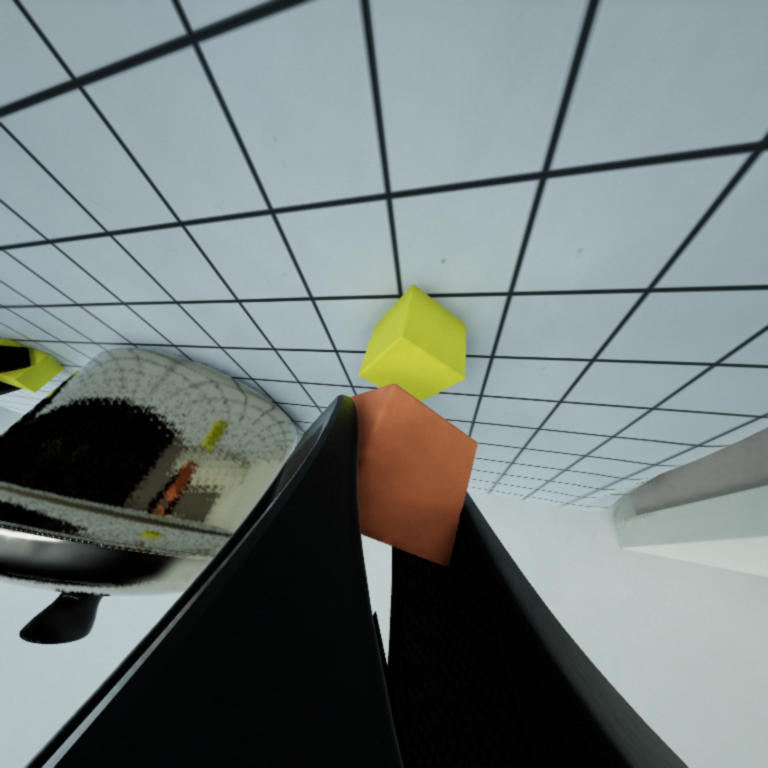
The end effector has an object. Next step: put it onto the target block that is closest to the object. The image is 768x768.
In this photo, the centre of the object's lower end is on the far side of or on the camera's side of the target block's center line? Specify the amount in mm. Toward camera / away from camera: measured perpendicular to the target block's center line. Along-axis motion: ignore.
camera's side, 13.0 mm

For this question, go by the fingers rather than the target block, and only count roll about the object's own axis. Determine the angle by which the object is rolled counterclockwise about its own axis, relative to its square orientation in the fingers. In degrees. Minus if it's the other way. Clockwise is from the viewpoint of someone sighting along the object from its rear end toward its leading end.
0

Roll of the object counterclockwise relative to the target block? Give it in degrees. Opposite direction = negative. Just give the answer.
-4

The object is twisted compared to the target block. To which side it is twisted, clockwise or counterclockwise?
Clockwise

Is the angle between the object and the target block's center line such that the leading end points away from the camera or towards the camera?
towards

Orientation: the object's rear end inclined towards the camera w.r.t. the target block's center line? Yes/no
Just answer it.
no

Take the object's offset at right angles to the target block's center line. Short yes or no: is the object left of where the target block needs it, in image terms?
No

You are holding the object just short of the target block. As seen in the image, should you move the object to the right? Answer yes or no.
No

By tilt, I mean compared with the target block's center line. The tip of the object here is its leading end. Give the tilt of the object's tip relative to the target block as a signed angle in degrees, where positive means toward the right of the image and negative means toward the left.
+11°

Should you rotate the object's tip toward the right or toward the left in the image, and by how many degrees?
Toward the left, 11°

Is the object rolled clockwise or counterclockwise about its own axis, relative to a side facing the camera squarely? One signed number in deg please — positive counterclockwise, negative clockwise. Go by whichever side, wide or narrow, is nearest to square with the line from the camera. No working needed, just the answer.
-32

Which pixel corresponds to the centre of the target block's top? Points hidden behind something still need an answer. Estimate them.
(408, 378)

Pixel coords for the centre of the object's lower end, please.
(404, 418)

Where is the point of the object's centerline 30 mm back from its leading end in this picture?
(368, 512)

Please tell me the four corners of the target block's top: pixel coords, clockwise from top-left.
(356, 376), (400, 336), (466, 380), (413, 406)

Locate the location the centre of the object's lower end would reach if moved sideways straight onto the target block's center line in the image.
(398, 432)

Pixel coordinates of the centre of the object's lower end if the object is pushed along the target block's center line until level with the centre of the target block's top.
(415, 359)

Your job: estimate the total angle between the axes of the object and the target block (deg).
13°
